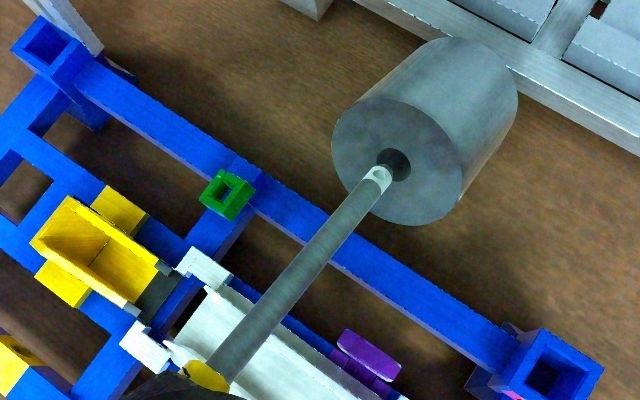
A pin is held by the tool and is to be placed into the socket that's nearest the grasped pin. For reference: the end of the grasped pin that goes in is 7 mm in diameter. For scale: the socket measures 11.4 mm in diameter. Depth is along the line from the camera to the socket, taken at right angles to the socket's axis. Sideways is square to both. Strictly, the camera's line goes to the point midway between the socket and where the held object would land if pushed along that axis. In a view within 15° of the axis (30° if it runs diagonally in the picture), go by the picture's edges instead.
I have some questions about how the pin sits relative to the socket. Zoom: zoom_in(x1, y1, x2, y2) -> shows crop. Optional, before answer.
zoom_in(310, 110, 430, 230)
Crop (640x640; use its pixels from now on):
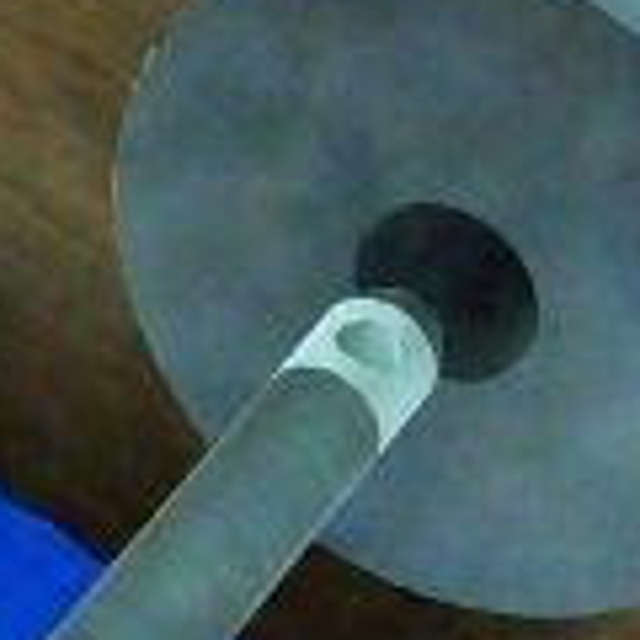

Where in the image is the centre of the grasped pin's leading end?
[404, 321]

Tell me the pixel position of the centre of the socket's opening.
[445, 293]

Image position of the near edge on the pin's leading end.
[430, 292]

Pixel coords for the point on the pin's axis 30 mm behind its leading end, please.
[148, 631]

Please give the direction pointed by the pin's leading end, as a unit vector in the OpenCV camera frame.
[0.49, -0.54, 0.68]

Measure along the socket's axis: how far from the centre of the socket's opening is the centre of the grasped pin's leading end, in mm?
4 mm

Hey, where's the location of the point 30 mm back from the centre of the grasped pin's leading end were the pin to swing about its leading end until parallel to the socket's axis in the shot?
[136, 610]

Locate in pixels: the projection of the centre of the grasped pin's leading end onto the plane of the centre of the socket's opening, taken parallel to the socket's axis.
[436, 286]

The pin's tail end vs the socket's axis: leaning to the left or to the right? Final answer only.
Right

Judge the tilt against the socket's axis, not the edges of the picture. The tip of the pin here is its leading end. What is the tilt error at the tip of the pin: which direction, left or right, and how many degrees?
Left, 2.1°
